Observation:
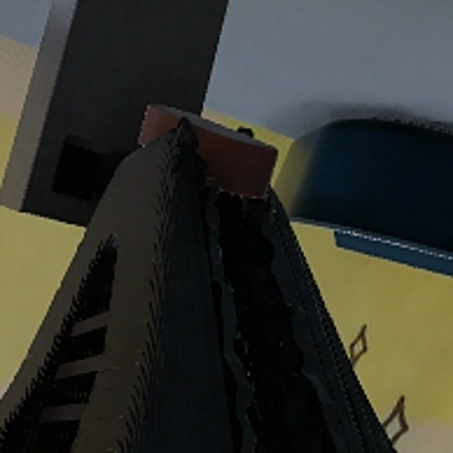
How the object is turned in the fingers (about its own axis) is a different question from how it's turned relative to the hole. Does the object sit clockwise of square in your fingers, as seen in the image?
No

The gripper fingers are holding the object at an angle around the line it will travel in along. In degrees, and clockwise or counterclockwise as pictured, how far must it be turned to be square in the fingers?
7 degrees, clockwise

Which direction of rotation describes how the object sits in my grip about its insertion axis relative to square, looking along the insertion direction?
Counterclockwise

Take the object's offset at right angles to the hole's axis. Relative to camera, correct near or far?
Near

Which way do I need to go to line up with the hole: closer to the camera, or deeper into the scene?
Closer to the camera.

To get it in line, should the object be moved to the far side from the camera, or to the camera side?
To the camera side, 4.1 mm.

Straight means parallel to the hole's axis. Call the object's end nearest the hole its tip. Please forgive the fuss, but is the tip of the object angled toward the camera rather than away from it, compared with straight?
No

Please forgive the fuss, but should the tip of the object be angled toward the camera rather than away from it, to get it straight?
Yes

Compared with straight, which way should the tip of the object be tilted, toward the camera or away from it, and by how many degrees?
Toward the camera, 4°

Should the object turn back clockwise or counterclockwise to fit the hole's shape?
clockwise

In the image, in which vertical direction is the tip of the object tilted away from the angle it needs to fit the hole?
Up

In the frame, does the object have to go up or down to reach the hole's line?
It has to go down in the frame.

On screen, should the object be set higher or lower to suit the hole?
lower
